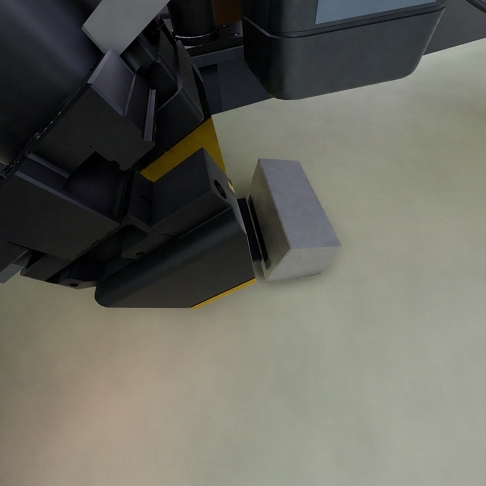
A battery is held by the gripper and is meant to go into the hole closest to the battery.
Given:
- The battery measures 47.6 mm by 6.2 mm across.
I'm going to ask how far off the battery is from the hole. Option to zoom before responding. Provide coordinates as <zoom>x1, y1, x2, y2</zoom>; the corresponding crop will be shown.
<zoom>210, 170, 310, 270</zoom>
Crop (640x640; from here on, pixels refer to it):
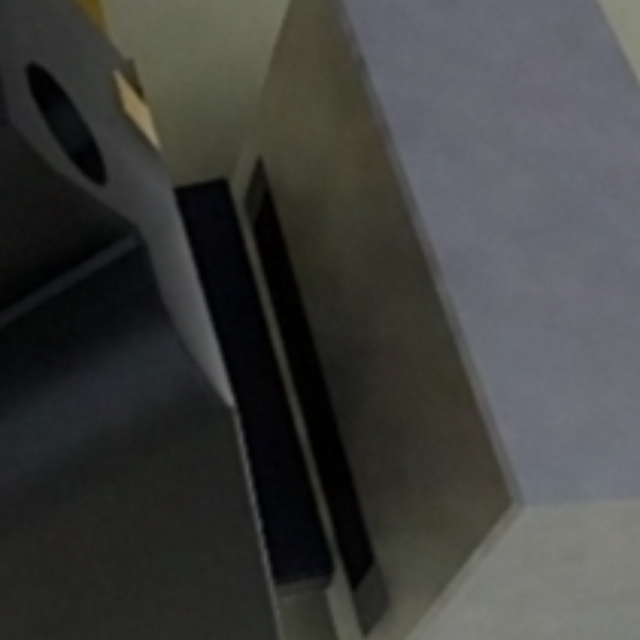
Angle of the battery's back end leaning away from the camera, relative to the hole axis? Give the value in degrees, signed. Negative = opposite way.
12
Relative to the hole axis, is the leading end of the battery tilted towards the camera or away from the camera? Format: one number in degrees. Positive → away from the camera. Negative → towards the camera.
-12
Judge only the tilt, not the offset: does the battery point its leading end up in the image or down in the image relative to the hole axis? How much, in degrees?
Up, 10°
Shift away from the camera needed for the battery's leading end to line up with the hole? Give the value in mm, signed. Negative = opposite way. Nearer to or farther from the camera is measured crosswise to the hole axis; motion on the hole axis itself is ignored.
-0.9
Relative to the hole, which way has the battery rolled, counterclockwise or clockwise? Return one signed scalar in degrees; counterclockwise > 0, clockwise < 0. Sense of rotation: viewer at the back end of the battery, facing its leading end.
-7
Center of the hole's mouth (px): [307, 376]
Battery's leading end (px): [279, 372]
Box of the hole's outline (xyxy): [252, 186, 375, 594]
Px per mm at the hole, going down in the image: 9.4
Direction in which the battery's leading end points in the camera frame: [0.98, -0.21, 0.06]
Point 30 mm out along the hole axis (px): [26, 386]
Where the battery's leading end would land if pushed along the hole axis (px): [304, 371]
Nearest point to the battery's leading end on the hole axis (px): [281, 377]
